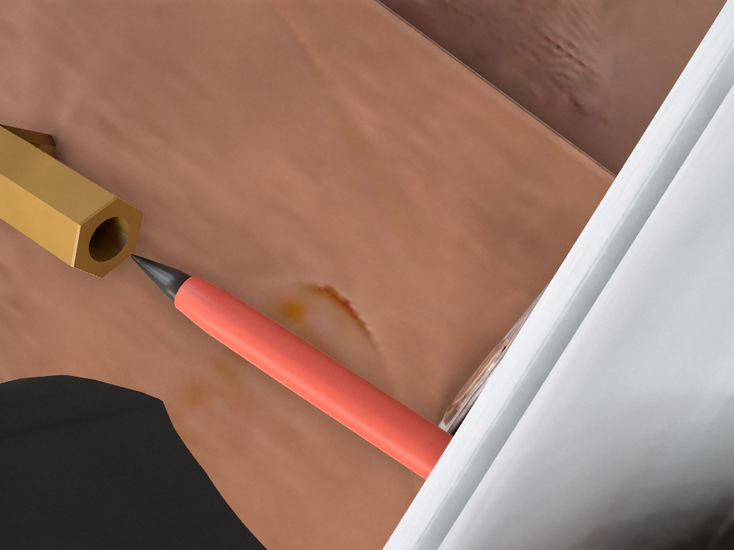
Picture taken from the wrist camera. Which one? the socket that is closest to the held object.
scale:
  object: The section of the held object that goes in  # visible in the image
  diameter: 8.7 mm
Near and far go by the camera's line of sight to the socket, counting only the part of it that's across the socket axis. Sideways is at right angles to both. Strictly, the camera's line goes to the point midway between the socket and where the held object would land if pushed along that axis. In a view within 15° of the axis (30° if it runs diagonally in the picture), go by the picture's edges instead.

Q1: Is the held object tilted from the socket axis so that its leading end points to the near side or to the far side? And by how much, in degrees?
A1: 10° to the near side

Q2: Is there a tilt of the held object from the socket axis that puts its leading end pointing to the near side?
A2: Yes

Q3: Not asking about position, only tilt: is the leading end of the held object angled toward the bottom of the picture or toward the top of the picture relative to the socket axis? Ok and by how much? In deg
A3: 0°

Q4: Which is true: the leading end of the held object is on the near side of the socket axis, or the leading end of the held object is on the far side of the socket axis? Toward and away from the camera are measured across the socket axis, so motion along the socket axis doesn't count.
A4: Far side

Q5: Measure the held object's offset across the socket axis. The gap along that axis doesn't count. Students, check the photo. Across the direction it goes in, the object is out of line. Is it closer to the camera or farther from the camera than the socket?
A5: Farther
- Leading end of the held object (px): (131, 255)
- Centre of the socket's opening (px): (109, 239)
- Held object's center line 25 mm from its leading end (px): (232, 321)
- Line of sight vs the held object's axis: 64°
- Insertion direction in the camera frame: [-0.81, -0.46, 0.36]
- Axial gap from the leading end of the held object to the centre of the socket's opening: 2.7 mm
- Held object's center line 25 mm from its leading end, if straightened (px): (225, 315)
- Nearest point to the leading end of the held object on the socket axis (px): (119, 245)
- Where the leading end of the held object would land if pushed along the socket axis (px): (121, 249)
